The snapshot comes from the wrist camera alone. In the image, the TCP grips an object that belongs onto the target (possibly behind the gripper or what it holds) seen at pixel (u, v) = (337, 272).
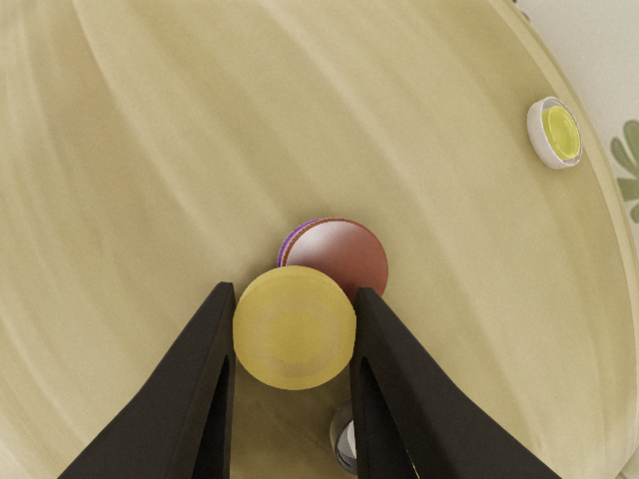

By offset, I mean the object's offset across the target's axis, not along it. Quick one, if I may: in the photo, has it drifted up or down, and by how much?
Down, 12.1 mm

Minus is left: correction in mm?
11.6 mm

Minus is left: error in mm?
-11.6 mm

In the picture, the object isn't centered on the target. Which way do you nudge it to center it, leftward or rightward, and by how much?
Rightward, 11.6 mm

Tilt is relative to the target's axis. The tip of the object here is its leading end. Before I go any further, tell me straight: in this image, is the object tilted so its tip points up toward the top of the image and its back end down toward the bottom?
Yes

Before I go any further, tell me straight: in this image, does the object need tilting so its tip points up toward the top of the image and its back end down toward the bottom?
No
